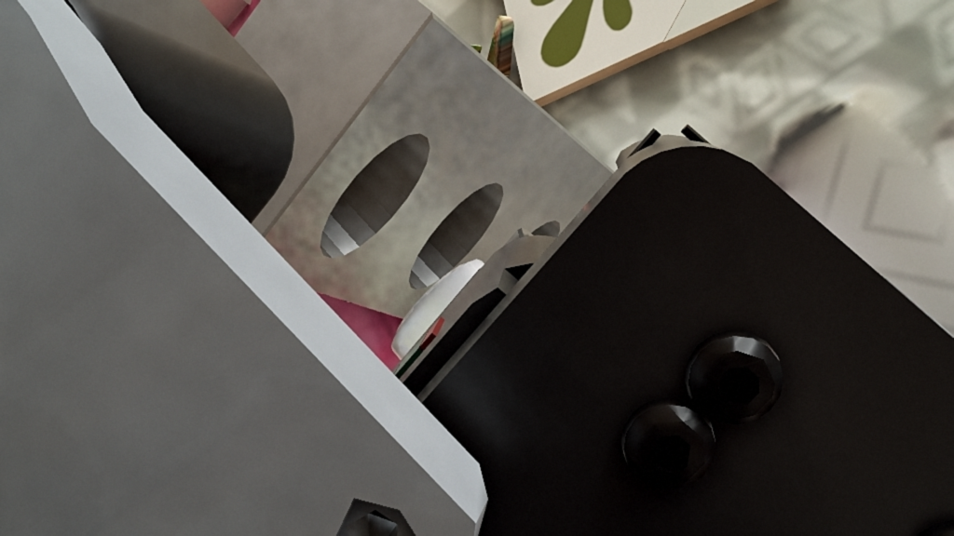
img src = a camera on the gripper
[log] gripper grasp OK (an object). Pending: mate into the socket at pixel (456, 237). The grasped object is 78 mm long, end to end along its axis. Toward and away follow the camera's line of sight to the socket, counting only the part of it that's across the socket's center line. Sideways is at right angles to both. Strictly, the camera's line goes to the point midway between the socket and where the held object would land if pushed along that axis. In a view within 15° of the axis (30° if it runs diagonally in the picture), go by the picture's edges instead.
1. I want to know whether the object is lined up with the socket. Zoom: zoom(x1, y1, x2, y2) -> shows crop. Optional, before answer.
zoom(270, 60, 640, 430)
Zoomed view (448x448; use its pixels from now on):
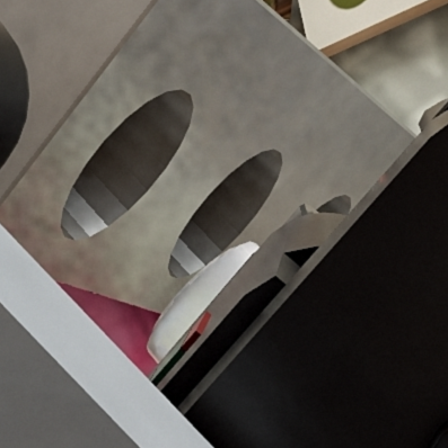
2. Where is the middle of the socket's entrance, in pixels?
(225, 214)
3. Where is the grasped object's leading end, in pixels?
(196, 292)
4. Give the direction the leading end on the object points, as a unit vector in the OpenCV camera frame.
[-0.63, -0.68, 0.37]
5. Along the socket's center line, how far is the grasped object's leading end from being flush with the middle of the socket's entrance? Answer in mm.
3.3 mm
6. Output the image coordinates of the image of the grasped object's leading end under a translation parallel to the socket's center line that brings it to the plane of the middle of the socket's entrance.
(184, 279)
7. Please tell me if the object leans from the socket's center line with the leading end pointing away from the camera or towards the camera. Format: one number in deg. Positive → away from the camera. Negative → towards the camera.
-10
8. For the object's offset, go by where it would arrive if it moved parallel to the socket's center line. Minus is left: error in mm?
-12.0 mm
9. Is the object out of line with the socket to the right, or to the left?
left
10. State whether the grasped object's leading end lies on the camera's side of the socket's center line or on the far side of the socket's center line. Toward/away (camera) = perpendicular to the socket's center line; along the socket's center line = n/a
far side
